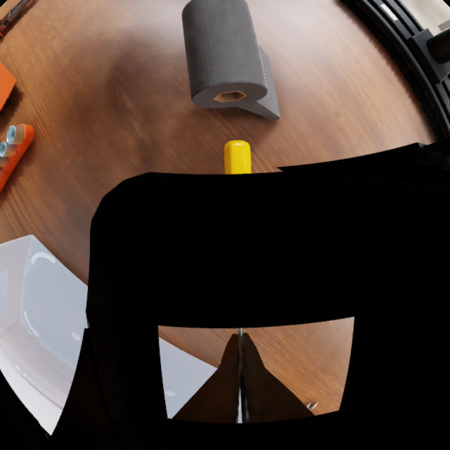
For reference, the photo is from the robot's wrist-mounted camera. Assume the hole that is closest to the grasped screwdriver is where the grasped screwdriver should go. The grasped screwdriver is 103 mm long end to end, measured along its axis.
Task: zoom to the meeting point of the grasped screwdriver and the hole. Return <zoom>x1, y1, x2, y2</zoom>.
<zoom>180, 50, 320, 190</zoom>
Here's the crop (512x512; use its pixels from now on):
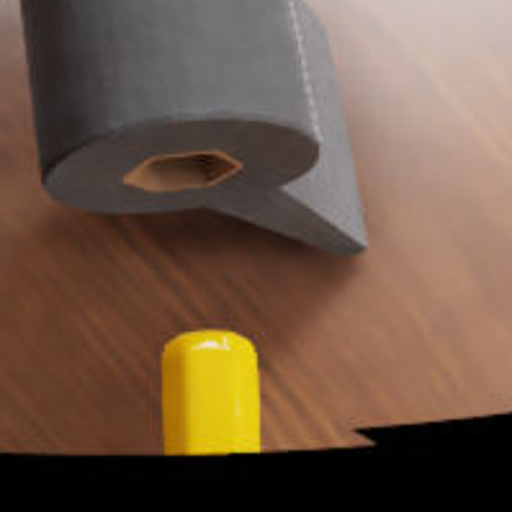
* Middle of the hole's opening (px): [182, 172]
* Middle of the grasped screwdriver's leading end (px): [208, 332]
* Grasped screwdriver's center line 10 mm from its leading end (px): [211, 426]
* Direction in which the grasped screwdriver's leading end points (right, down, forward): [-0.03, -0.98, -0.20]
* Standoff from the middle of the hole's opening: 17.4 mm
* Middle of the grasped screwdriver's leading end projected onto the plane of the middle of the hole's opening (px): [185, 179]
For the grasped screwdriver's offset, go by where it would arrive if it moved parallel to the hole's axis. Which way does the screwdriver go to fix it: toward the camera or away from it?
Toward the camera, 2.6 mm.
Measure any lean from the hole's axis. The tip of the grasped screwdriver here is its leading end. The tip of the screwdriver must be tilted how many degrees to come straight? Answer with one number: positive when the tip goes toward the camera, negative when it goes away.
+3°
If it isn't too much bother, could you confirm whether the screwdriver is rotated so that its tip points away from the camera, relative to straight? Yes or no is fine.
Yes
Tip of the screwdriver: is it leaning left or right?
Right.
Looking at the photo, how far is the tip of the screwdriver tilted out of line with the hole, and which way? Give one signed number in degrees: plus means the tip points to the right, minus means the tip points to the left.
6°
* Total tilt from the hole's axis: 6 degrees
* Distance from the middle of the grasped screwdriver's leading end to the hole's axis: 2.6 mm
